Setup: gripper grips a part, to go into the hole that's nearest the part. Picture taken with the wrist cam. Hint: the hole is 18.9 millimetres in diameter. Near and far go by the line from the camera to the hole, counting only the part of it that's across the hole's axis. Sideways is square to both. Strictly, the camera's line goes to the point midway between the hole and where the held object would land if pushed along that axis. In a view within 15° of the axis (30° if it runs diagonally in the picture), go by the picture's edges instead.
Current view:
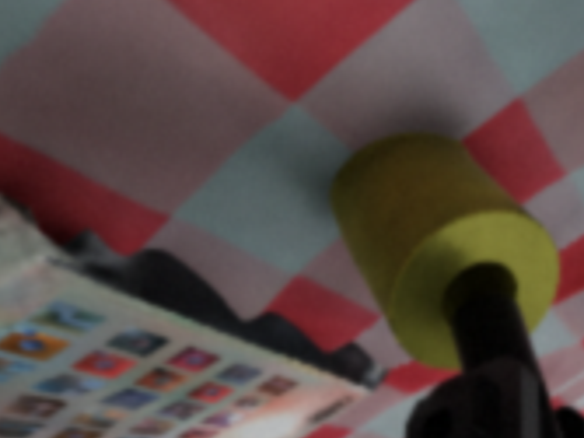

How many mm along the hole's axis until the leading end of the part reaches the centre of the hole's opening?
7 mm
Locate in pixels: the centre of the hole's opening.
[480, 298]
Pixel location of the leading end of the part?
[486, 320]
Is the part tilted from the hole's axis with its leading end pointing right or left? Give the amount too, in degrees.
13 degrees right
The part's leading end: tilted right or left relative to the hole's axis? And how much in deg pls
13 degrees right
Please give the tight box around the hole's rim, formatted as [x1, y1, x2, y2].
[441, 261, 517, 332]
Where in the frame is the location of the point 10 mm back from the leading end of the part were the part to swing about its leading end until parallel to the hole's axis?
[506, 347]
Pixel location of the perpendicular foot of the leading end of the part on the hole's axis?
[493, 315]
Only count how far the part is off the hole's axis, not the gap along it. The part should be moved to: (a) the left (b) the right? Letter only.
b
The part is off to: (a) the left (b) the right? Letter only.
a
